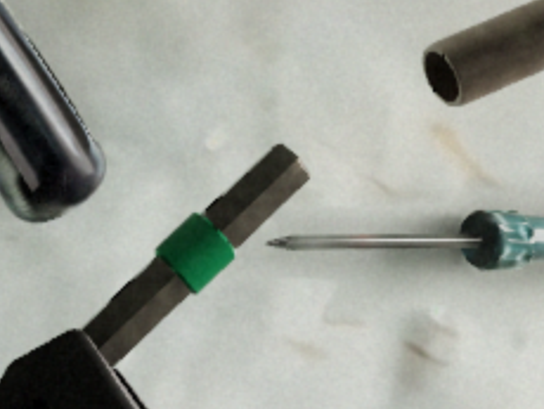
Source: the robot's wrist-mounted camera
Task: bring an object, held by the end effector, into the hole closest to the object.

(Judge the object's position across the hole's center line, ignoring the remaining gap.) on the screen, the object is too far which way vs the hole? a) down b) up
a

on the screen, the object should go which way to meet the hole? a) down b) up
b

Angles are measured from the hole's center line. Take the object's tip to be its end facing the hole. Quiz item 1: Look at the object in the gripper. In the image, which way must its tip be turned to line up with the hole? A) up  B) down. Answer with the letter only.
B
